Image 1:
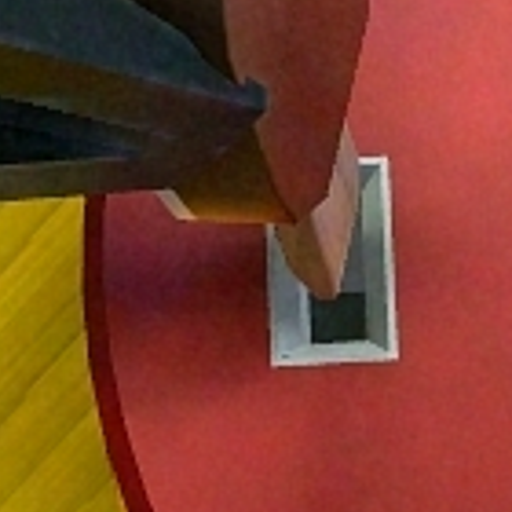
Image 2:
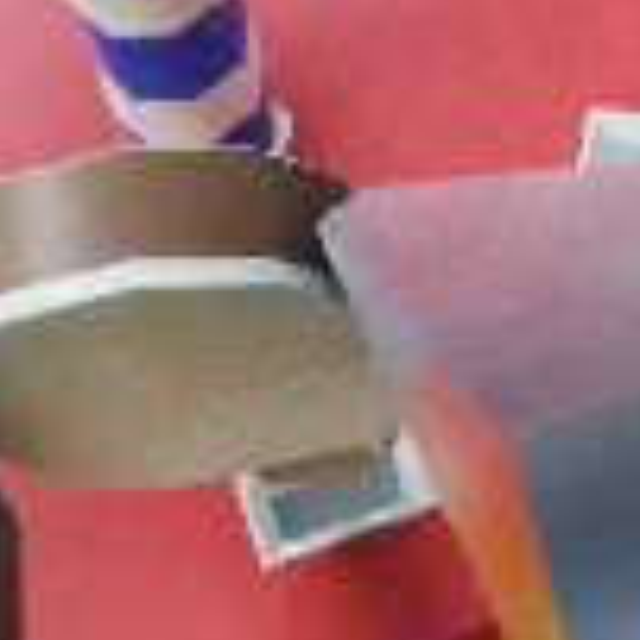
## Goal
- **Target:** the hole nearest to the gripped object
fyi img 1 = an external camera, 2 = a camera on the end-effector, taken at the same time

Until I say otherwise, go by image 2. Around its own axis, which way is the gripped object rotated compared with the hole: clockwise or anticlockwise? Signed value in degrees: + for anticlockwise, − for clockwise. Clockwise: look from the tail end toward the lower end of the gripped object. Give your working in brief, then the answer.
Across its lower end, its midline runs from [285, 478] to [387, 455]
Matched to the hole, that would run from [288, 488] to [384, 444]
So it's rolled about 12° clockwise
Answer: -12
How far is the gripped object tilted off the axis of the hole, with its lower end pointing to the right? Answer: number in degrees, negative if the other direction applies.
12
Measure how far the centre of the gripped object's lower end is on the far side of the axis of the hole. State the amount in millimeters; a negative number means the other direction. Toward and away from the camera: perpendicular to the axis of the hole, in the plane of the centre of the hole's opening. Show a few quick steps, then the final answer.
Image 2: lower end at [336, 466], hole at [336, 491]
Image 1: lower end at [337, 252], hole at [330, 260]
Let g be the gap along the axis, d the offset away from image 2's camera, and s the offset to the right in image 2
s ≈ 0.5 mm
In image 2 it looks 1.7 mm out along the axis: 0.45 g + 0.89 d = 1.7
In image 1 it looks 0.5 mm across the axis (right is positive): 0.99 d - 0.13 s = 0.5
Solving: g = 2.6 mm, d = 0.6 mm
Answer: 0.6
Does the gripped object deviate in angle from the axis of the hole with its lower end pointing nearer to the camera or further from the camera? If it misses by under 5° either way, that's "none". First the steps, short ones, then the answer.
Lower end at [336, 466]
30 mm back along its center line: [188, 347]
If it were straight, that would be at [271, 247]
The difference has a component of 63.9 px nearer to the camera
At about 13.83 px/mm, that's 63.9 / 13.83 = 4.6 mm
Its tail end leans asin(4.6 / 30) = 9° that way, so its lower end points further from the camera
Answer: Further
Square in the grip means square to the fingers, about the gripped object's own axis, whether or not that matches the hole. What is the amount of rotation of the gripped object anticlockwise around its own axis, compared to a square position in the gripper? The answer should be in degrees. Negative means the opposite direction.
-10
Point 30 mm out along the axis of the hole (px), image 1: [306, 70]
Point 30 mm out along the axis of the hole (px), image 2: [272, 280]
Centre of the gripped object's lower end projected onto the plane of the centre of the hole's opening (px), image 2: [340, 482]
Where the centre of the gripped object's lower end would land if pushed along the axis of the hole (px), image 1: [339, 268]
